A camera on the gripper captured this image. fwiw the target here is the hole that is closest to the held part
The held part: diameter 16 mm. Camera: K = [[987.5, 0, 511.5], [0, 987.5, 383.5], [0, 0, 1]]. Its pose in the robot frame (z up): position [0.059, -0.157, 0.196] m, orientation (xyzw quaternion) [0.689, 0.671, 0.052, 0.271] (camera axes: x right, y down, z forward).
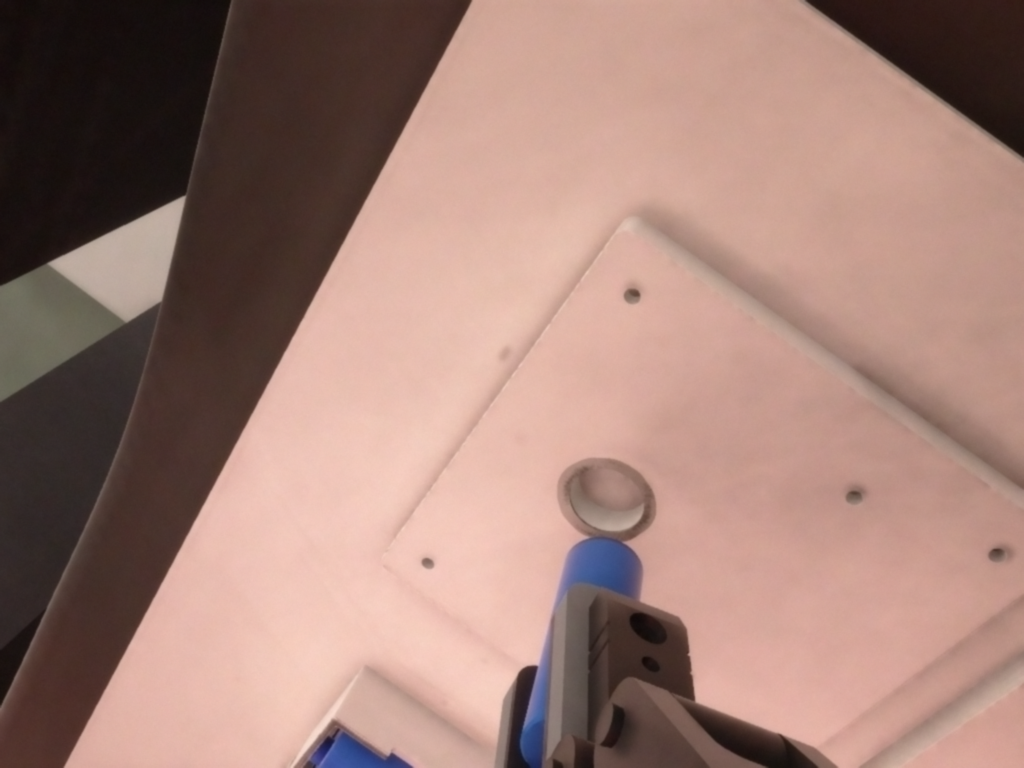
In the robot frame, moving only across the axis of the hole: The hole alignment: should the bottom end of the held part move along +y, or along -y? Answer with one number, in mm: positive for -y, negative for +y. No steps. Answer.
4.5

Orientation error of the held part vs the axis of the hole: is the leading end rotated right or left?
left

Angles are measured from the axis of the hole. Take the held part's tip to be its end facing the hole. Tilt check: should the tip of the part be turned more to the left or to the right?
right

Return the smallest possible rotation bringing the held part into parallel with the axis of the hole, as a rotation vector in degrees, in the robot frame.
[6, 2, 0]

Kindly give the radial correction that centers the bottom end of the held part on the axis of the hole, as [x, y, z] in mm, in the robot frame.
[-0.4, -4.5, 0.0]

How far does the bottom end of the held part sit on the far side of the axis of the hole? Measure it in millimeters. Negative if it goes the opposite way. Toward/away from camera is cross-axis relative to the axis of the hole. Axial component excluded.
-1.1

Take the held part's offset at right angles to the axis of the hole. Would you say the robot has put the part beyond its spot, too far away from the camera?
No

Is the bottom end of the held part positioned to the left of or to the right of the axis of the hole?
right

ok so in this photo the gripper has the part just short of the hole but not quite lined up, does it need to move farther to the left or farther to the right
farther to the left

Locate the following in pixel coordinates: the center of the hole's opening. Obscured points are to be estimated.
(606, 501)

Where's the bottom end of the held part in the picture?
(603, 569)

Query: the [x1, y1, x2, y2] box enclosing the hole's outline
[569, 468, 643, 532]

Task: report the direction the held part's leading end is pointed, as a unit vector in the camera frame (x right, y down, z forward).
[0.19, -0.42, 0.89]

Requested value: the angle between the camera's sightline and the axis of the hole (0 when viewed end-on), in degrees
35.6°

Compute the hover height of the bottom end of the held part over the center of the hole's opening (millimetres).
23.7 mm

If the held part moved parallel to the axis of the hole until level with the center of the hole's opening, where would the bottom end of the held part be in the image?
(626, 504)

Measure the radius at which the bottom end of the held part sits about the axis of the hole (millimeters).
4.5 mm
